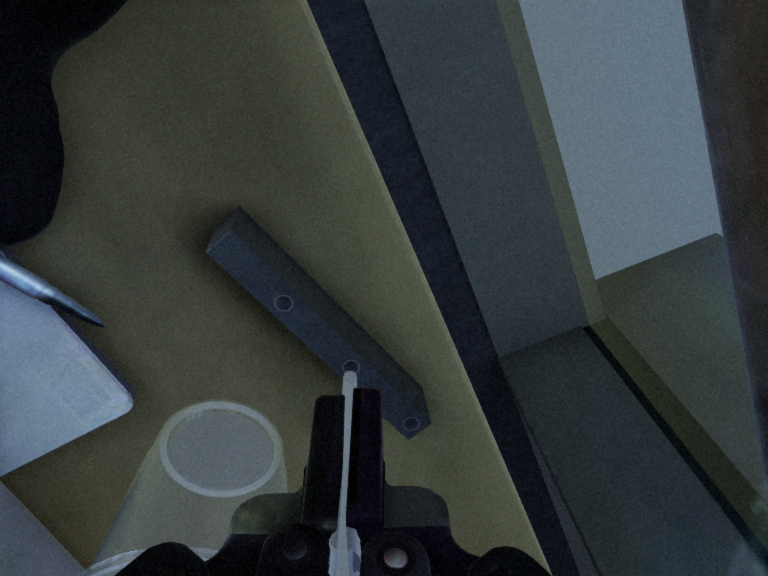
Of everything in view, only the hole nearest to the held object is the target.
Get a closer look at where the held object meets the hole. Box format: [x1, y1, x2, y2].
[300, 350, 400, 450]
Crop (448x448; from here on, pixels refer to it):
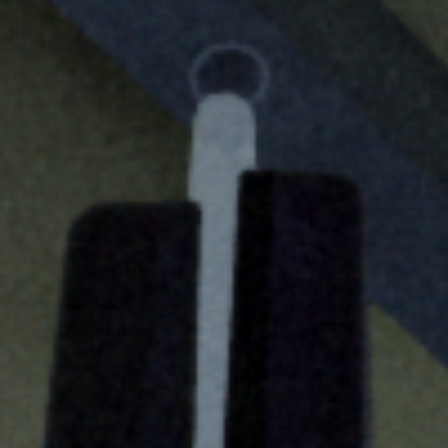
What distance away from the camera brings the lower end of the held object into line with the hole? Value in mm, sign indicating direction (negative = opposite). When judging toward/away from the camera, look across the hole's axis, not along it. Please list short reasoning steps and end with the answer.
Leading end at (224, 122), hole at (229, 77)
Gap along the axis ≈ 2.3 mm
Pushed straight in, it lands at (223, 109)
Its miss has a component of 31.3 px away from the camera
Scale that way ≈ 8.51 px/mm
Offset = 31.3 / 8.51 = 3.7 mm
So: -3.7
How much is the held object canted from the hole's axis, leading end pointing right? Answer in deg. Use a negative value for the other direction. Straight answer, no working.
1
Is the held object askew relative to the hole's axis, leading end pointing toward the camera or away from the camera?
away
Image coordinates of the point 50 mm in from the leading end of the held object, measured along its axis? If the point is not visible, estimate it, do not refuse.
(221, 233)
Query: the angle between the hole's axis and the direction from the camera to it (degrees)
33°
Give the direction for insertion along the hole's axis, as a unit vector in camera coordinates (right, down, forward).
[-0.09, -0.43, 0.90]
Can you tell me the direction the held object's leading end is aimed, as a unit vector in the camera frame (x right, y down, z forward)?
[-0.05, -0.04, 1.00]
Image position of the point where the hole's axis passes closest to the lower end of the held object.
(230, 90)
